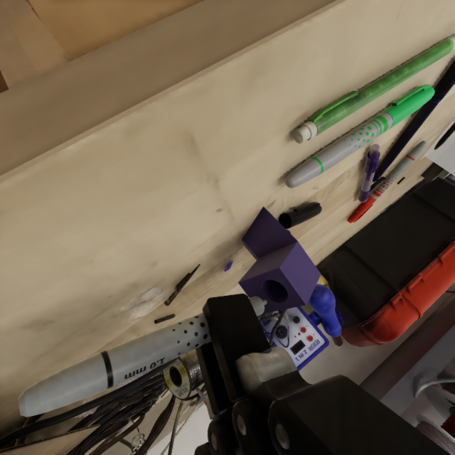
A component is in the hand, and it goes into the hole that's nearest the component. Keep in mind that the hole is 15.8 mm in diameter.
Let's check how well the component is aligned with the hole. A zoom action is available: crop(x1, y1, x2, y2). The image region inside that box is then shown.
crop(210, 250, 310, 350)
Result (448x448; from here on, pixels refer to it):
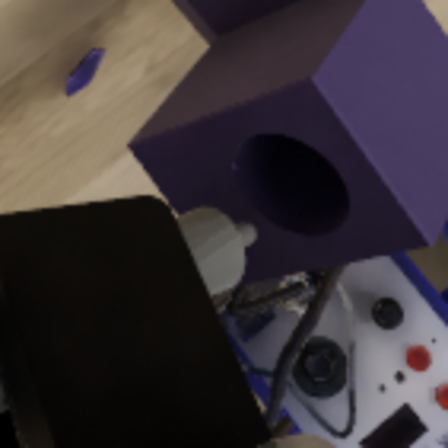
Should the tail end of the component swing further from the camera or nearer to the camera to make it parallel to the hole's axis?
Further
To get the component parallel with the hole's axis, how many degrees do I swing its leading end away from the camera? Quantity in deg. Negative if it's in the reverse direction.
-9
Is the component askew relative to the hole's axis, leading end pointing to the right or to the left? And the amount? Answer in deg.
23° right
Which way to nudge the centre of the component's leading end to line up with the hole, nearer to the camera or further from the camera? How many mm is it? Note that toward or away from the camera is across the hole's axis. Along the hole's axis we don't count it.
1 mm nearer
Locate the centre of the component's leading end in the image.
[252, 231]
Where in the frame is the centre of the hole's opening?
[289, 185]
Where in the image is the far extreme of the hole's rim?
[267, 219]
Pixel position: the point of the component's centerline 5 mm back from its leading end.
[224, 242]
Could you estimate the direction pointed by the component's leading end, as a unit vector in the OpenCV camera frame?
[0.77, -0.09, 0.64]
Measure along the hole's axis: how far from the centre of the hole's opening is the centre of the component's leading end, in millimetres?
9 mm
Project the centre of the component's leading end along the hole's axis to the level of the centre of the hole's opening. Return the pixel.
[281, 185]
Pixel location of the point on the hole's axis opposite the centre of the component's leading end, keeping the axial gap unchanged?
[260, 230]
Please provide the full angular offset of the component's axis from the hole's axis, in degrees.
25
